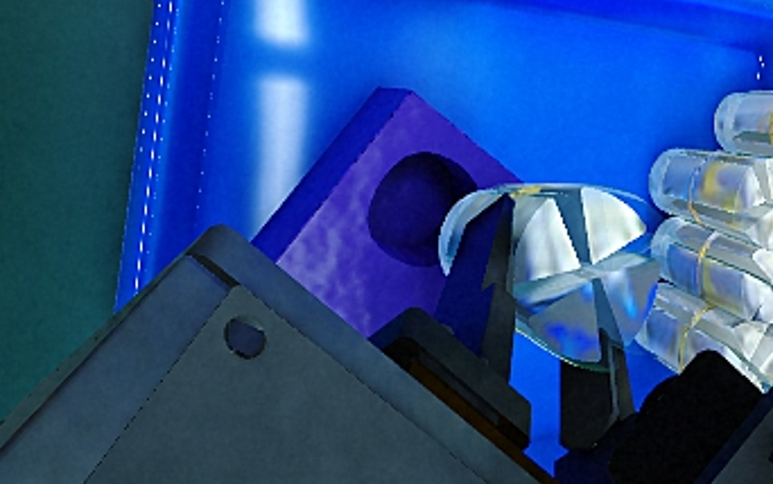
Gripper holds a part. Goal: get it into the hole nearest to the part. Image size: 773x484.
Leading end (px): (487, 242)
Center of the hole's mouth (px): (425, 209)
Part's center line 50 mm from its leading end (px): (555, 261)
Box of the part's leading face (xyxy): [437, 189, 533, 296]
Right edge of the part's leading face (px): (533, 235)
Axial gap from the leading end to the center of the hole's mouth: 1.87 cm
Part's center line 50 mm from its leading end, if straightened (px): (558, 286)
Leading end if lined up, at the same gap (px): (442, 220)
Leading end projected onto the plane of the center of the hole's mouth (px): (467, 229)
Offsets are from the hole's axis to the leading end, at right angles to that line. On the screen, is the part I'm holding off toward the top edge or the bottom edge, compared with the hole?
bottom
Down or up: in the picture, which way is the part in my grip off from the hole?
down
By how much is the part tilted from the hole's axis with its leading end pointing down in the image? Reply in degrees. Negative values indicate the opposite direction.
8
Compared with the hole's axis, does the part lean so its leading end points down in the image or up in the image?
Down
